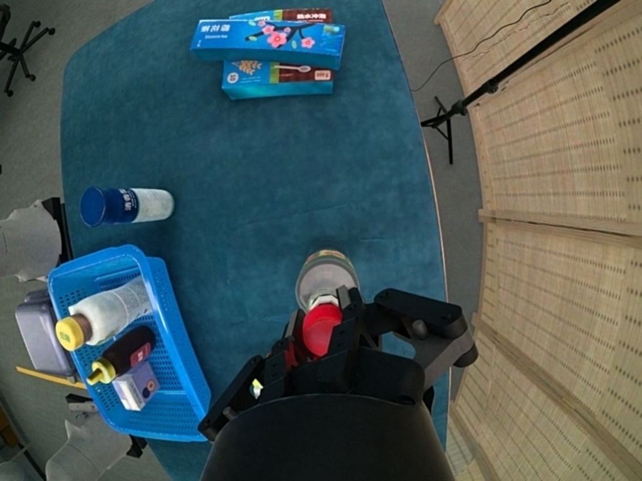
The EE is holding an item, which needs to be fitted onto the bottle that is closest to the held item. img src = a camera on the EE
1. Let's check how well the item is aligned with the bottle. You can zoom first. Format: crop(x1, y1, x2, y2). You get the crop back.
crop(270, 270, 370, 370)
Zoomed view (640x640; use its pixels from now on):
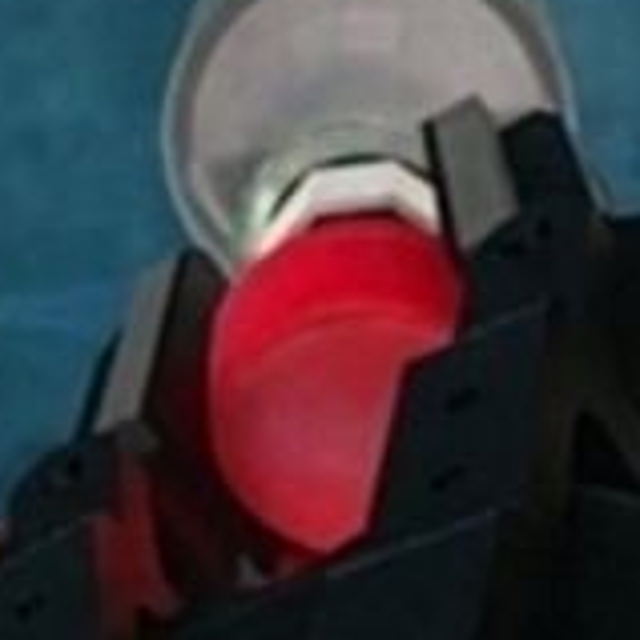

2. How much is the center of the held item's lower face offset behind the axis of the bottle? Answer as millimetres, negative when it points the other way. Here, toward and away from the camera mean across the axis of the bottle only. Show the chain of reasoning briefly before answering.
Leading end at (366, 355), bottle at (365, 293)
Gap along the axis ≈ 28.9 mm
Pushed straight on, it lands at (368, 255)
Its miss has a component of 38.2 px toward the viewer
Scale that way ≈ 8.04 px/mm
Offset = 38.2 / 8.04 = 4.8 mm
Answer: -4.8

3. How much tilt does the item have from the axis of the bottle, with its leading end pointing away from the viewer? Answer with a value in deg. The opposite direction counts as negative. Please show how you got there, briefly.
Leading end at (366, 355)
10 mm back along its center line: (367, 405)
If it were straight, that would be at (365, 396)
The difference has a component of 9.1 px away from the viewer
At about 9.39 px/mm, that's 9.1 / 9.39 = 1.0 mm
Its tail end leans asin(1.0 / 10) = 6° that way, so its leading end points toward the viewer
Answer: -6

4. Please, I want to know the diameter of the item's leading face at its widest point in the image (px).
309

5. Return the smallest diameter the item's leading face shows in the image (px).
263

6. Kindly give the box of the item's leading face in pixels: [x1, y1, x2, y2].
[212, 218, 520, 482]

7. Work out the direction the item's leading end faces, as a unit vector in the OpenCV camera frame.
[0.01, -0.22, 0.98]
